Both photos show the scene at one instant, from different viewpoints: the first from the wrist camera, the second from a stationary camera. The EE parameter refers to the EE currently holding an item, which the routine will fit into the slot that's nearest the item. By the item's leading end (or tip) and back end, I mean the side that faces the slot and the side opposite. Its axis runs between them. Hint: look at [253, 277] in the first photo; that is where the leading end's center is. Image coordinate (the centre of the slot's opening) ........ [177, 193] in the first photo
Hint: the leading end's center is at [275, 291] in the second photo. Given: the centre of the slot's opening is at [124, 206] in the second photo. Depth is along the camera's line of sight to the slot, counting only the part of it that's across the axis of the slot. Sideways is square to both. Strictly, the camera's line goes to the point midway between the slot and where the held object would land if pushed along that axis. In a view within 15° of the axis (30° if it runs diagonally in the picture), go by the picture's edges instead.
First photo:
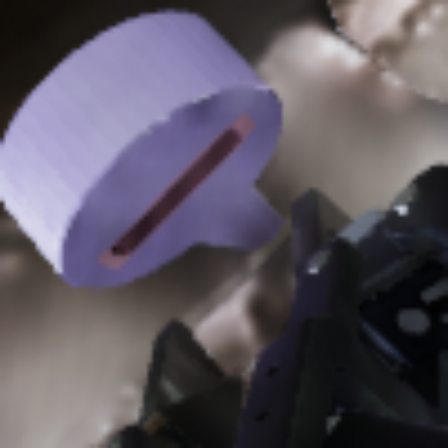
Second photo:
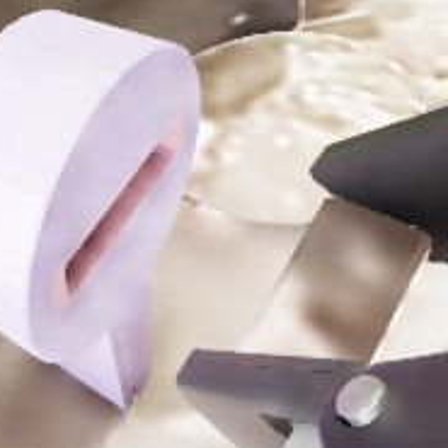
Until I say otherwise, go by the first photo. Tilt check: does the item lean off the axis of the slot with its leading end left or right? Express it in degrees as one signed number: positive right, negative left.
2.2
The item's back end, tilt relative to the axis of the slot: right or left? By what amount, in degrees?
left, 2.2°
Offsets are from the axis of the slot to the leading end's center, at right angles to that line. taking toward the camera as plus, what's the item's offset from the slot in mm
-4 mm
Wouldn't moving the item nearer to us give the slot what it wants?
Yes
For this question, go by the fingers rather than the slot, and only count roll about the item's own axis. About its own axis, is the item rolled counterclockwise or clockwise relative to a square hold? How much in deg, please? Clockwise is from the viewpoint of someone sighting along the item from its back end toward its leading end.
counterclockwise, 1.4°
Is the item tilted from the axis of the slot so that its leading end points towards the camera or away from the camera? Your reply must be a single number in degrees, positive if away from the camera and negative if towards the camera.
-1.1
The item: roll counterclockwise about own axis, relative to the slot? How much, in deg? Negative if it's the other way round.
9.4
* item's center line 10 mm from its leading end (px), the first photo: [281, 311]
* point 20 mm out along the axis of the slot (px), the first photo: [233, 257]
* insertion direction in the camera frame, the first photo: [-0.64, -0.71, 0.29]
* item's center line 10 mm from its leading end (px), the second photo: [348, 329]
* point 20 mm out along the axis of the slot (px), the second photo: [241, 260]
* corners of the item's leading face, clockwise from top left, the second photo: [328, 188], [326, 215], [218, 401], [215, 381]
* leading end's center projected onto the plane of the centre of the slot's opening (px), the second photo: [124, 219]
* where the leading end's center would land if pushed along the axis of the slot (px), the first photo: [183, 197]
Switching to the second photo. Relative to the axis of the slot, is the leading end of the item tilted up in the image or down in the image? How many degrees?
up, 2.4°
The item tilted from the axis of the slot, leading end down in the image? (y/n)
no
